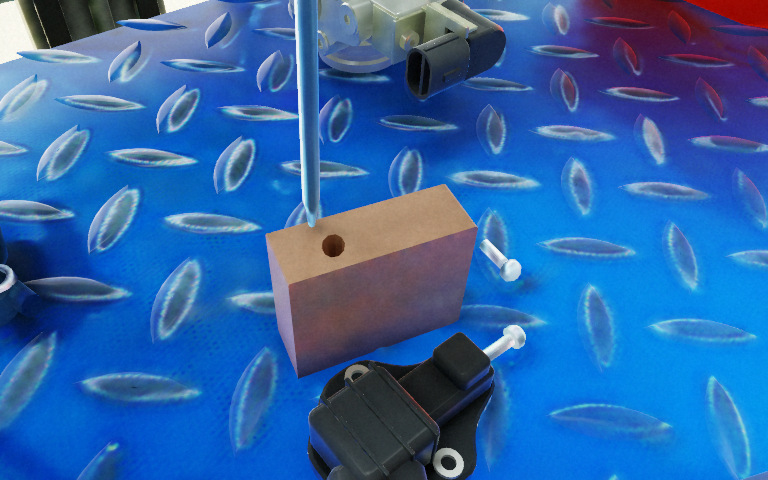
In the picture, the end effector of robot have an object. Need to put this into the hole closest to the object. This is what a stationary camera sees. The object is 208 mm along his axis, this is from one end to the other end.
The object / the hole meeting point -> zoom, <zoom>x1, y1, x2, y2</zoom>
<zoom>250, 150, 380, 280</zoom>
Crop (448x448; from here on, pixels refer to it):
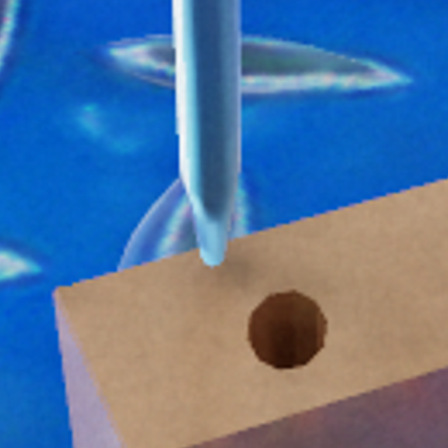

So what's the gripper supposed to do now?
Shift the object 4.9 mm right and 7.4 mm toward the camera. Then slide it straight in.
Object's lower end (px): (213, 254)
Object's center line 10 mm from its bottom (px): (207, 151)
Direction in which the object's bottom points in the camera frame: [-0.04, 0.69, 0.73]

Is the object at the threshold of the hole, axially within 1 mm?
Yes
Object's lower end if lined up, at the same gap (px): (287, 328)
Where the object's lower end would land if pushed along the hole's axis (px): (213, 256)
